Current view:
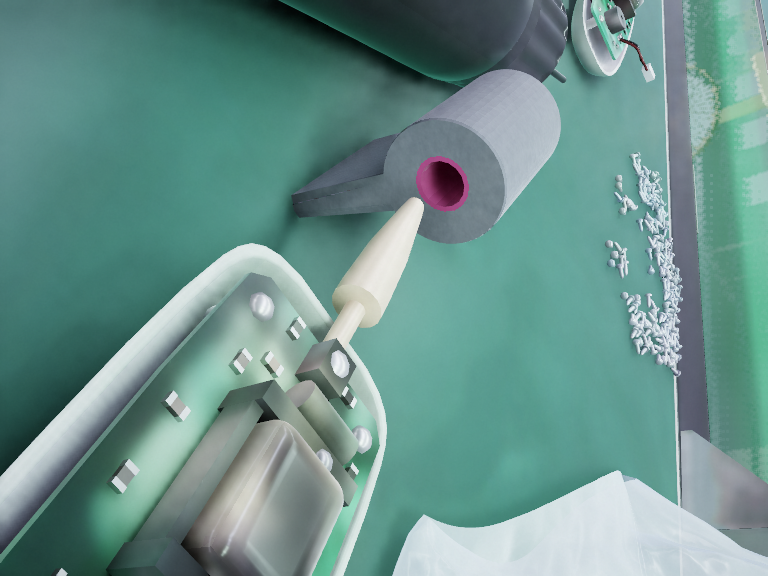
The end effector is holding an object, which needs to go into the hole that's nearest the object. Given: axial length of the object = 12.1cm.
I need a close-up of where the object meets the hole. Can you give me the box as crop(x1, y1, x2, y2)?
crop(320, 120, 520, 320)
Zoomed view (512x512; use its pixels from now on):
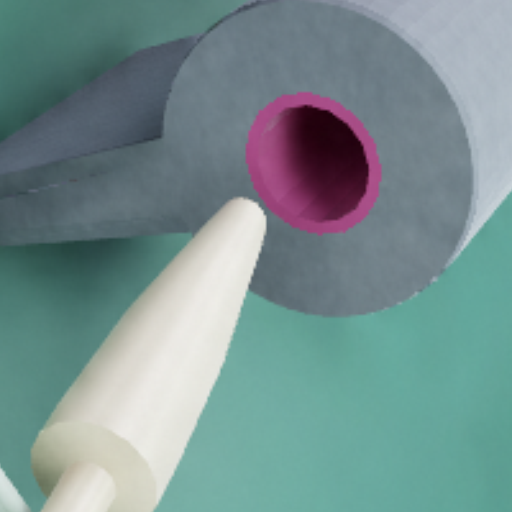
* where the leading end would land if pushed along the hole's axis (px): (305, 162)

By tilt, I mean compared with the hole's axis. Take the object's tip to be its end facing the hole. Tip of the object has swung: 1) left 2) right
1

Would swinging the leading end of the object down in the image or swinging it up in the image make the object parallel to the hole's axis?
down

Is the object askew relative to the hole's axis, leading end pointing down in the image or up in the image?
up
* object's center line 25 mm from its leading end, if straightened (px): (33, 411)
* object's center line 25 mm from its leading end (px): (89, 483)
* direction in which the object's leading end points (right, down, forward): [0.32, -0.59, 0.74]
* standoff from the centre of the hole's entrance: 9.5 mm
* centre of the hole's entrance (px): (312, 164)
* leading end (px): (244, 218)
